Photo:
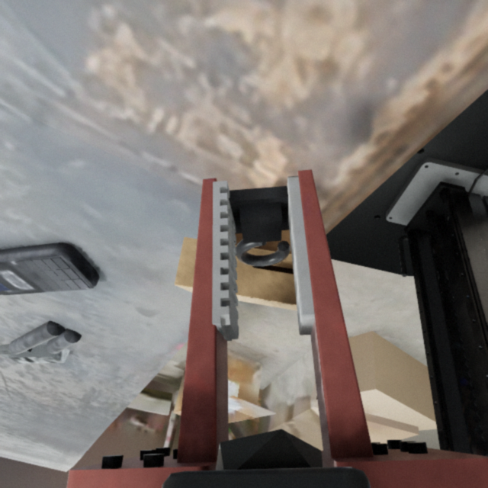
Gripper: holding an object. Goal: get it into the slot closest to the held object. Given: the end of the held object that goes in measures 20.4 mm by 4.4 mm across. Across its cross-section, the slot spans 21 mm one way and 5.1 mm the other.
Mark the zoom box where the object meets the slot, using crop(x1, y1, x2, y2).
crop(170, 150, 330, 310)
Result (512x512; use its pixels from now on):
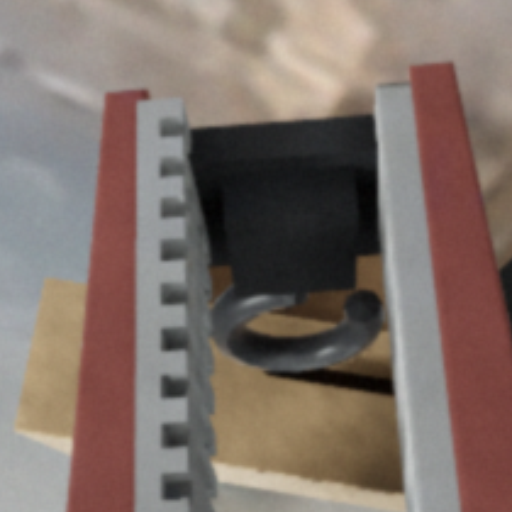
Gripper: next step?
Tilt the object's back end 18° toward the bottom of the picture, pivoting on its leading end. Twist it 13° clockwise, as seen from its back end. Shift the object 5.1 mm right. Then guide it straight in.
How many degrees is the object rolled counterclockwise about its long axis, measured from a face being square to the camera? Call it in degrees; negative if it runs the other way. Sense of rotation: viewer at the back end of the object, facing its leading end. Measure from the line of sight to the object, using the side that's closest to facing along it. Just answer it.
1
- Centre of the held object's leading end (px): [297, 362]
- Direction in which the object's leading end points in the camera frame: [0.07, 0.49, 0.87]
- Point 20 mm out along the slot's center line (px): [346, 339]
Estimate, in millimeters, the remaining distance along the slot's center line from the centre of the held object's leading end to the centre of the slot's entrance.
Hard to tell when looking along the axis: about 0 to 13 mm. A side view would help.
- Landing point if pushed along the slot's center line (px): [297, 368]
